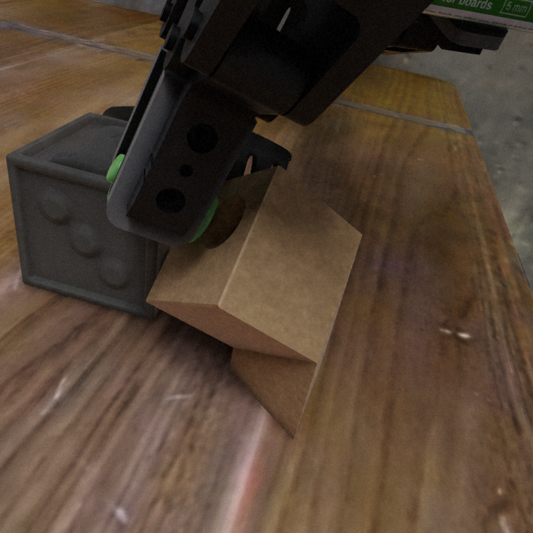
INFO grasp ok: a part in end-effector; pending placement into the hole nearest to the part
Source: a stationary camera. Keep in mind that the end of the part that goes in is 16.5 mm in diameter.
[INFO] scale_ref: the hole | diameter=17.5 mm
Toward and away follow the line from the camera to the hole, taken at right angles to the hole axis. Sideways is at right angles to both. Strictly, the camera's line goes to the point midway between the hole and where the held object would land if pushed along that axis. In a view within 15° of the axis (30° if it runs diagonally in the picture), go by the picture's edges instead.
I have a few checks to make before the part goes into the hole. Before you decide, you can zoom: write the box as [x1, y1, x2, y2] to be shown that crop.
[70, 110, 270, 310]
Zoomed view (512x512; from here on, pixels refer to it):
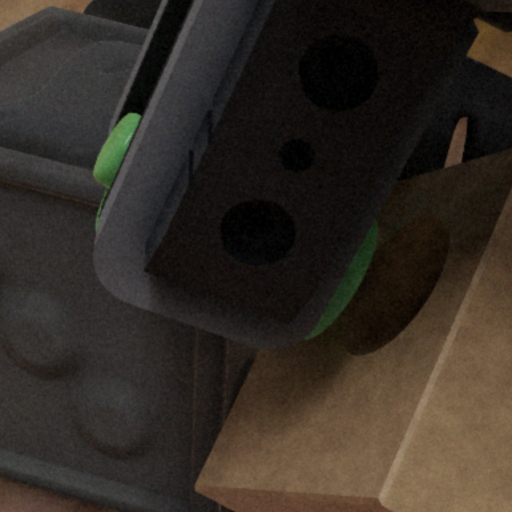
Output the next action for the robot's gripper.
Tilt the part's rear end 3° toward the top of the picture and 3° to the near side, pivoting on its leading end. Move the part 2.8 mm toward the top of the picture and 5.1 mm to the near side. Then push it straight in.
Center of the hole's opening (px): (393, 284)
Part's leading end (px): (335, 276)
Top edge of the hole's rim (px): (439, 216)
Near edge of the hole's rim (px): (424, 304)
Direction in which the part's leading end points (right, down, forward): [0.76, 0.44, 0.48]
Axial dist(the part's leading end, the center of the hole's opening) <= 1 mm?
No
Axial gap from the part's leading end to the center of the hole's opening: 3.8 mm
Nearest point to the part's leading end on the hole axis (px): (366, 265)
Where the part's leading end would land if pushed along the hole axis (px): (362, 294)
